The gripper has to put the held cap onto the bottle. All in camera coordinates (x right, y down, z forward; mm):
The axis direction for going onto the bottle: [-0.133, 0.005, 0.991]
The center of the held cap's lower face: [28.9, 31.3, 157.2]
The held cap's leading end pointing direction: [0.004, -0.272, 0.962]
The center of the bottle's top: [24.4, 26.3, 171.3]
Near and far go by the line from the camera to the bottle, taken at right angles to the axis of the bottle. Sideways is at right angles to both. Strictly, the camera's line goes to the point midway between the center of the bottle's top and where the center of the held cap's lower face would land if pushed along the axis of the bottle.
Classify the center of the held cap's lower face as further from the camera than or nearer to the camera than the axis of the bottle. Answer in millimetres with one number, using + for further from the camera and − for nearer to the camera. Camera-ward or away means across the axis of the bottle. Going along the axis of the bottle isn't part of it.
5
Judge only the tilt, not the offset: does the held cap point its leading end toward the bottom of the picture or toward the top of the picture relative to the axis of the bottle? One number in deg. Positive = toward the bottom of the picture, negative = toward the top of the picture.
-18
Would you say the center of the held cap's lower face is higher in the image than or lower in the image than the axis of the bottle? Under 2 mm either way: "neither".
Lower
